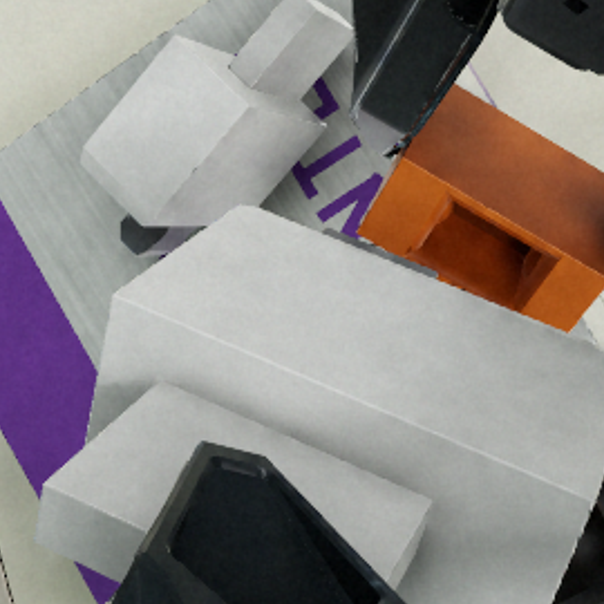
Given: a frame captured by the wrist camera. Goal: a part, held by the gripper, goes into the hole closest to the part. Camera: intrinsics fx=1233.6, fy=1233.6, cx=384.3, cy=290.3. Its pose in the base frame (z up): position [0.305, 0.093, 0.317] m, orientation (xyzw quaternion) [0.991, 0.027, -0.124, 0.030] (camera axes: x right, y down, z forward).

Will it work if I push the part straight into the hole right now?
No. Tilt the part's tail end 9 degrees to the right and 8 degrees further from the camera, pivoting on its leading end. Twist it 14 degrees clockwise, as seen from its tail end. Shift the part 10.9 mm to the right and 7.5 mm further from the camera. Then guide it straight in.

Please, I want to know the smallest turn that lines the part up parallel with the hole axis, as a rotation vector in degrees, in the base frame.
[10, 5, 3]

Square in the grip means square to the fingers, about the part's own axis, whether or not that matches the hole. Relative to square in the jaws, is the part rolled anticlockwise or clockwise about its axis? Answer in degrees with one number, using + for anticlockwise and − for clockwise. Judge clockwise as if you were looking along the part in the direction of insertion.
+13

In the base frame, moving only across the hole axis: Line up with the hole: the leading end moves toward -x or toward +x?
+x

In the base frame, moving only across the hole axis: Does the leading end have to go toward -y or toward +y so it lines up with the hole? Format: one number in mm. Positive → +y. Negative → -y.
-9.5

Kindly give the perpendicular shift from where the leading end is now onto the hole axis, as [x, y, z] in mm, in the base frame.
[7.5, -9.5, -5.4]

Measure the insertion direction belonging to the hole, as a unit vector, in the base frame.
[-0.01, 0.49, -0.87]

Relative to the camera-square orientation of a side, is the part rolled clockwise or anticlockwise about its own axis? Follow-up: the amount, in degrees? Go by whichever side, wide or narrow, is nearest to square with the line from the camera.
24 degrees anticlockwise
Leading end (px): (381, 270)
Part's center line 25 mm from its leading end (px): (296, 360)
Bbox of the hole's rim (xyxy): [411, 197, 552, 310]
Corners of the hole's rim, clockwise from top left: (447, 197), (552, 258), (513, 310), (411, 252)
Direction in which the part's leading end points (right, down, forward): [0.33, -0.37, 0.87]
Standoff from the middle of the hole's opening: 22.4 mm
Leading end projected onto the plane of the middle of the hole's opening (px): (420, 180)
